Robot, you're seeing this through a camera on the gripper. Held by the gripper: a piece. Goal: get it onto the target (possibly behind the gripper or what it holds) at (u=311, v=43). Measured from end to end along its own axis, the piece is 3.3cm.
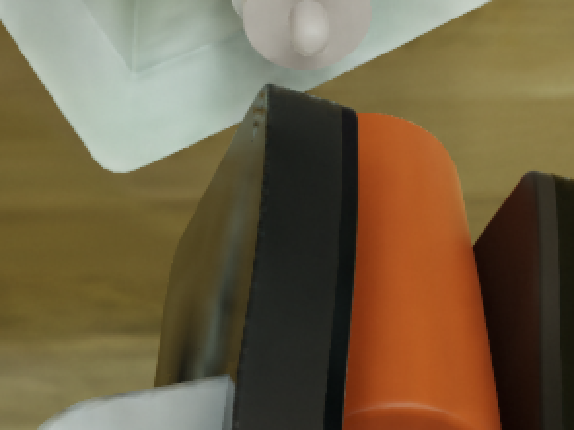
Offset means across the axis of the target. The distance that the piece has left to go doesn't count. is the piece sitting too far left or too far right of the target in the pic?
too far right
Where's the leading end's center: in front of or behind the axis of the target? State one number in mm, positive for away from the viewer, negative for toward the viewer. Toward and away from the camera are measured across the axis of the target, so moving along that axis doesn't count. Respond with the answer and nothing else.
3
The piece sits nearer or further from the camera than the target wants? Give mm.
Further, 3 mm.
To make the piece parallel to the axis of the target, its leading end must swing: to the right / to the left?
Left
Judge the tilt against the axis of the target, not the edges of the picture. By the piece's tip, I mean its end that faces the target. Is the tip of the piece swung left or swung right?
It's swung right.
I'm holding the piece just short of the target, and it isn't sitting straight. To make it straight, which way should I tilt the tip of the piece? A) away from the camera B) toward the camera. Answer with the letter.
A
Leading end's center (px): (360, 194)
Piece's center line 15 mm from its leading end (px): (374, 315)
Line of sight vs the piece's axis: 35 degrees
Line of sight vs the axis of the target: 25 degrees
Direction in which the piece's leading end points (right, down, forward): [-0.07, -0.46, 0.88]
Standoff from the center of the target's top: 24 mm
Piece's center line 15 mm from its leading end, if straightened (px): (379, 297)
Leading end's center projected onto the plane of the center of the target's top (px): (337, 69)
